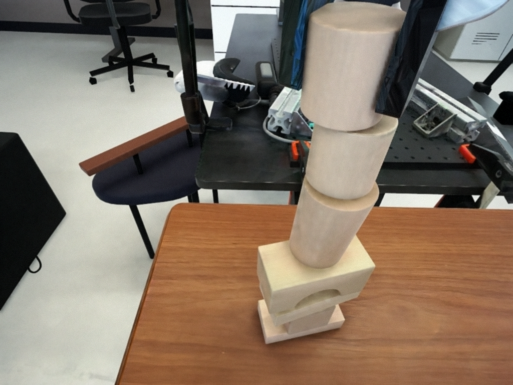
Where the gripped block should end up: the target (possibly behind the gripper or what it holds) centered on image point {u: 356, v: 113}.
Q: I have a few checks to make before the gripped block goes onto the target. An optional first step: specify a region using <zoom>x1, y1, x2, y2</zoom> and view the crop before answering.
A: <zoom>240, 0, 420, 180</zoom>
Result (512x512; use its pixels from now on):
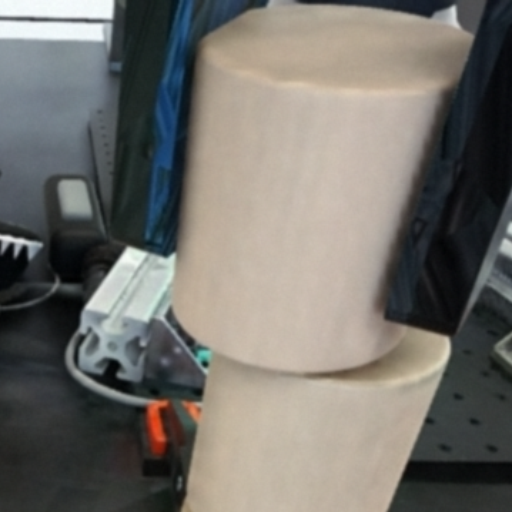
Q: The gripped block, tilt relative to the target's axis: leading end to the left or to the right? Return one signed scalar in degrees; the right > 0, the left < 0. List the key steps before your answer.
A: Leading end at (285, 309)
20 mm back along its center line: (323, 143)
If it were straight, that would be at (326, 139)
The difference has a component of 2.1 px to the left
At about 9.48 px/mm, that's 2.1 / 9.48 = 0.2 mm
Its upper end leans asin(0.2 / 20) = 1° that way, so its leading end points to the right
Answer: 1
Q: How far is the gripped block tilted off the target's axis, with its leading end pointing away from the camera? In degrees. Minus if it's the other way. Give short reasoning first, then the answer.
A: If it were straight, the gripped block would be seen about 64° from end-on
It's seen about 61° from end-on
Its upper end leans 64 - 61 = 3° nearer to the camera, so its leading end points further from the camera
Answer: 3
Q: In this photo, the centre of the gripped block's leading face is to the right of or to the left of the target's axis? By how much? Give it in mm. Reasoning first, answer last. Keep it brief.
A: Leading end at (285, 309), target at (332, 322)
Gap along the axis ≈ 1.5 mm
Pushed straight on, it lands at (282, 320)
Its miss has a component of 48.9 px to the left
Scale that way ≈ 8.13 px/mm
Offset = 48.9 / 8.13 = 6.0 mm
Answer: Left, 6.0 mm
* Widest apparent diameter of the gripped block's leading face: 236 px
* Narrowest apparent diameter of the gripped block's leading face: 117 px
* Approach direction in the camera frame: [-0.02, 0.73, 0.69]
